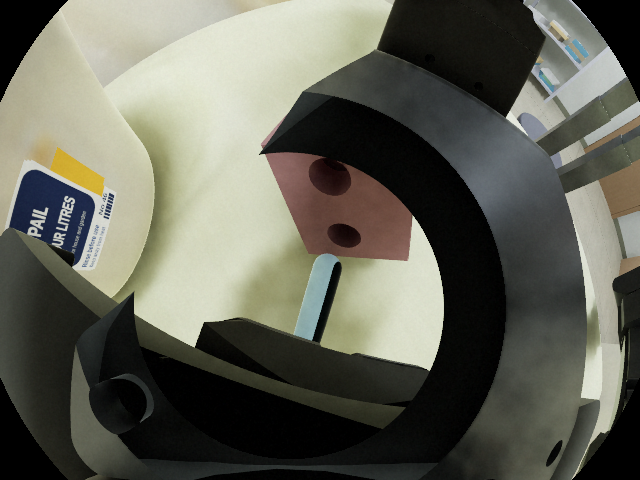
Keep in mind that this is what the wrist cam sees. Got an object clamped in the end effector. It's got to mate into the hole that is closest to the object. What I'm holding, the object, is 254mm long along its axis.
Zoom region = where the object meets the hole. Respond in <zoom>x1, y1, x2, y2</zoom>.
<zoom>260, 180, 430, 350</zoom>
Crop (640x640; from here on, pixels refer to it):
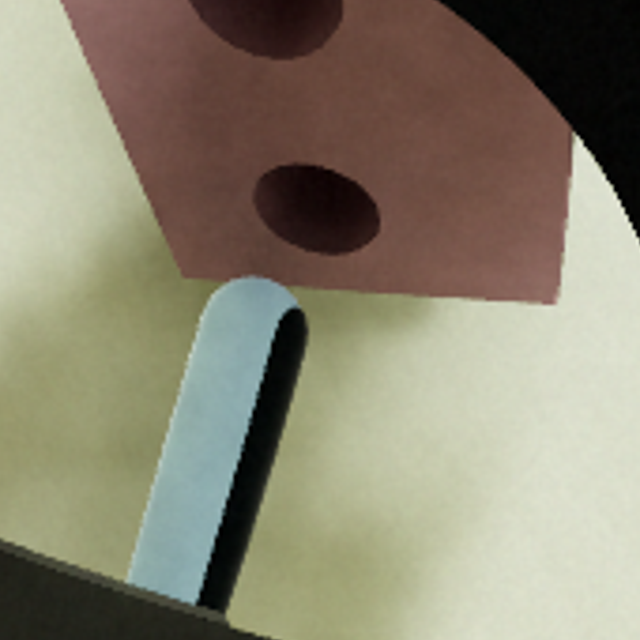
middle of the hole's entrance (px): x=316, y=211
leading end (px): x=267, y=284
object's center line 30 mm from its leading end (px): x=197, y=509
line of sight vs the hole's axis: 52°
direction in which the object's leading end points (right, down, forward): [0.28, -0.84, 0.46]
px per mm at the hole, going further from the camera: 4.9
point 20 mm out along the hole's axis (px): x=282, y=348
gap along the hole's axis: 7.6 mm
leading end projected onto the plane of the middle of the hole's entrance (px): x=280, y=237
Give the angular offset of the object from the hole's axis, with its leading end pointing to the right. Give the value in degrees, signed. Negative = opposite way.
+2
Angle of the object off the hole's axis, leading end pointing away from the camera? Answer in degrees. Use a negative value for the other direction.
-8
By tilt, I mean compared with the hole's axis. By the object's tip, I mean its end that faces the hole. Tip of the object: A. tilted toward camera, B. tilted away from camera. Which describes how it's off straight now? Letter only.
A
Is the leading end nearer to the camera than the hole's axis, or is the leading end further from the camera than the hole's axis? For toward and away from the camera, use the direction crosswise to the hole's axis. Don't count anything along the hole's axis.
further
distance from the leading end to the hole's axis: 8.2 mm
